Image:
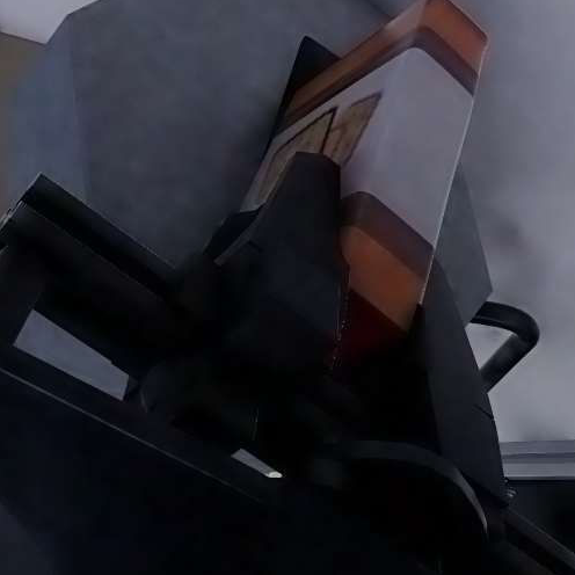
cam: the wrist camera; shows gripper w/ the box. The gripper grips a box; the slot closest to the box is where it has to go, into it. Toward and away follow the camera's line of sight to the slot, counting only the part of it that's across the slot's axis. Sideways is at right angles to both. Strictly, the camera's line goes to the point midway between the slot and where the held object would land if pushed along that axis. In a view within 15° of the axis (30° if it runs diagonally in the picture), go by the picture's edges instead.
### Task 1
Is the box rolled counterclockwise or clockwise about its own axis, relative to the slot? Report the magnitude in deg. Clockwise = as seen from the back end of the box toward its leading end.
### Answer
clockwise, 6.5°
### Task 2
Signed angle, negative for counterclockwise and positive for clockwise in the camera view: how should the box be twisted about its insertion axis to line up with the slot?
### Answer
-6.5°
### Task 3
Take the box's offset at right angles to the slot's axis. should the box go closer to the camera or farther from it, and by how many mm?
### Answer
farther from the camera, 19.3 mm
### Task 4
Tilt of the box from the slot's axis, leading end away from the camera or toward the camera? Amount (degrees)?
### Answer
away, 0.3°
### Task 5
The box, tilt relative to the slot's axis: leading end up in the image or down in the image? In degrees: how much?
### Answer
up, 0.4°
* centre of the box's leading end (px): [269, 224]
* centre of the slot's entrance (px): [304, 166]
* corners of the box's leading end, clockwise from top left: [293, 91], [342, 132], [238, 395], [170, 349]
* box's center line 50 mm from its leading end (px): [429, 135]
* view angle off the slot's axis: 44.6°
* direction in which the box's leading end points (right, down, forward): [-0.55, 0.41, 0.73]
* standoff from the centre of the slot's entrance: 0.6 mm
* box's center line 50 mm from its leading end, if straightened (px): [428, 133]
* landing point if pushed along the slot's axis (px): [268, 225]
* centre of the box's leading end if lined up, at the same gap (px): [305, 165]
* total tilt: 0.5°
